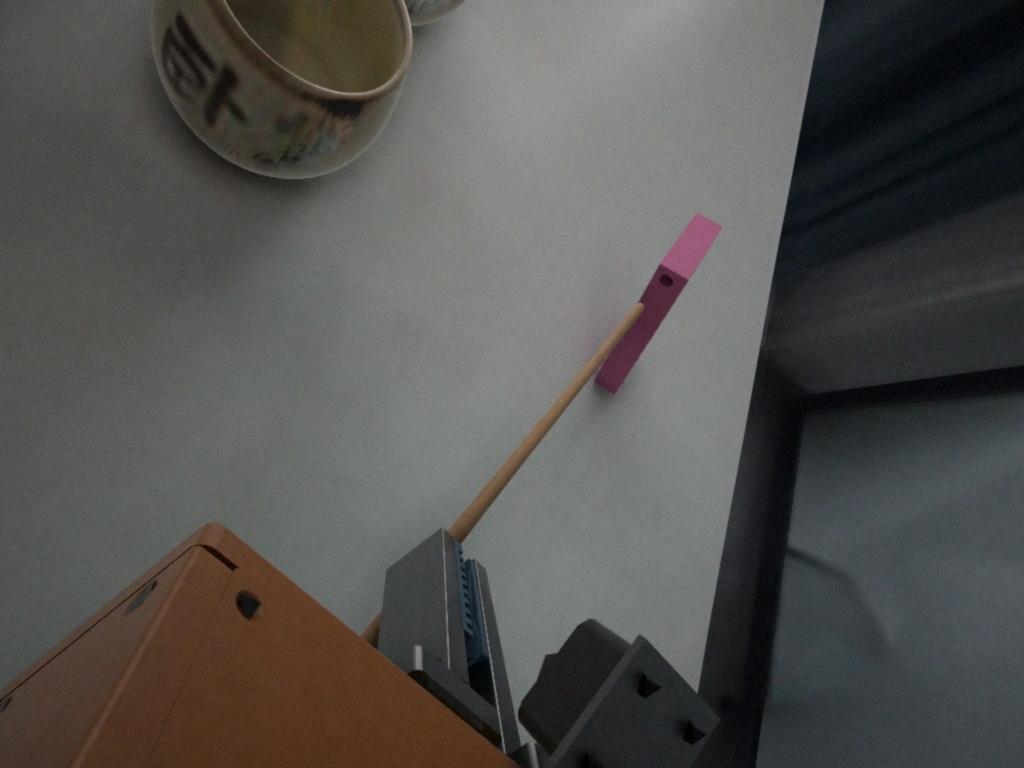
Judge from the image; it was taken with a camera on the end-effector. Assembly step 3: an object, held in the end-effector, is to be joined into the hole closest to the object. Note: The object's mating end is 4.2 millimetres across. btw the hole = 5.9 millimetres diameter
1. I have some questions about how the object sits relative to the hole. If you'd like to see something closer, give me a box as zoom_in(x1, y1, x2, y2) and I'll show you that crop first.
zoom_in(590, 250, 690, 350)
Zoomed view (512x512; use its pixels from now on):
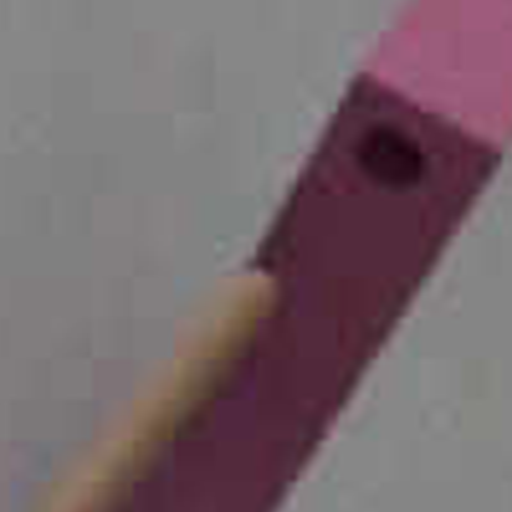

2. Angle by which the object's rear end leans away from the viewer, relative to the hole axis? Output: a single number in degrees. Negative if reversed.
12

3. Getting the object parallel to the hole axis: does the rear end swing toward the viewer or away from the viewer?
Toward

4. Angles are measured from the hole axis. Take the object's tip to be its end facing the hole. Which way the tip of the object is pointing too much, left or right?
It points too much to the right.

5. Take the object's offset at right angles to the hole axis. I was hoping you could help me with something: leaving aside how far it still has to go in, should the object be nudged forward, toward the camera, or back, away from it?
forward

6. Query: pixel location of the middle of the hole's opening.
(389,159)

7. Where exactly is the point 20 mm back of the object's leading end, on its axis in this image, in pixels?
(126,452)

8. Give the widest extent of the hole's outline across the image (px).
74 px

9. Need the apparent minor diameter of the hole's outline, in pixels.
57 px

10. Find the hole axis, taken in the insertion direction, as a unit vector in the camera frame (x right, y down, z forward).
[0.52, -0.65, 0.55]

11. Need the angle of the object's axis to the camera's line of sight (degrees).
55°

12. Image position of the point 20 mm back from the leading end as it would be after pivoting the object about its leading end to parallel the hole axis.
(156,433)

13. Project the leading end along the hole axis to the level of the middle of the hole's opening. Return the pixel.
(346,164)

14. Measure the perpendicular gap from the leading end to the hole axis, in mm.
4.0 mm
